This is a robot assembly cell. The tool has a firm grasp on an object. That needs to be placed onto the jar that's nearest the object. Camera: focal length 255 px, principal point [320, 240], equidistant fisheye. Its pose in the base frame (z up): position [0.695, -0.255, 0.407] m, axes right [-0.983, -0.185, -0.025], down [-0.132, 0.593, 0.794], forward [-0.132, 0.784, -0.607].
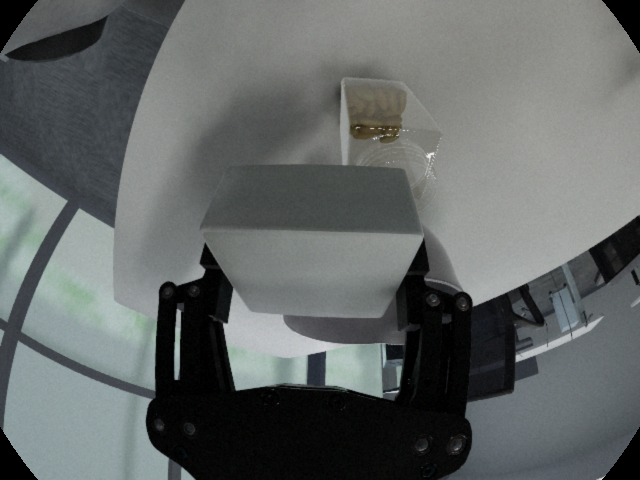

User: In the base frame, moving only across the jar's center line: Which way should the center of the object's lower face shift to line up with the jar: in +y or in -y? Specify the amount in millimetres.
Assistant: +y, 9.9 mm

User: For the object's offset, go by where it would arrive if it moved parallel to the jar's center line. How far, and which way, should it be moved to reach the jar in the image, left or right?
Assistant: 38.9 mm right

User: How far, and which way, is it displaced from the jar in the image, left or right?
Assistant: 38.9 mm left

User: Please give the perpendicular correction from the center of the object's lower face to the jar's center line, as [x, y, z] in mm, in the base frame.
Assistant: [-46.8, 9.9, 0.0]

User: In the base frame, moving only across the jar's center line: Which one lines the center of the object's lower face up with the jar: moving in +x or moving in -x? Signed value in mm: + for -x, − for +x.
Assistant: +46.8

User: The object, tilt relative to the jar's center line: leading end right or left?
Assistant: right

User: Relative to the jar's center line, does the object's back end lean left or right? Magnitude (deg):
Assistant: left, 2 degrees

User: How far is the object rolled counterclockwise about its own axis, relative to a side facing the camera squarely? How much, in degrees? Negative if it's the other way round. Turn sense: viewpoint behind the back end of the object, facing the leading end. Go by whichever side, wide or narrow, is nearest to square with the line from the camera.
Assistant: +4

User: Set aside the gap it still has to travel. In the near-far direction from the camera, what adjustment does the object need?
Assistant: Move it farther from the camera.

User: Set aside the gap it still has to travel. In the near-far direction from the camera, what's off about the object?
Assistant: It's too near the camera.

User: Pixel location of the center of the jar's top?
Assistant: [399, 192]

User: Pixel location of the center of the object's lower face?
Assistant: [316, 225]

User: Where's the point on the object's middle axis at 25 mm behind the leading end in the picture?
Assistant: [312, 284]

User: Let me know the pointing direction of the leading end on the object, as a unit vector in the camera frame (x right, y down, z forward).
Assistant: [0.05, -0.80, 0.60]

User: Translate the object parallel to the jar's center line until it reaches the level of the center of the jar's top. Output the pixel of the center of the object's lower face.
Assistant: [319, 161]
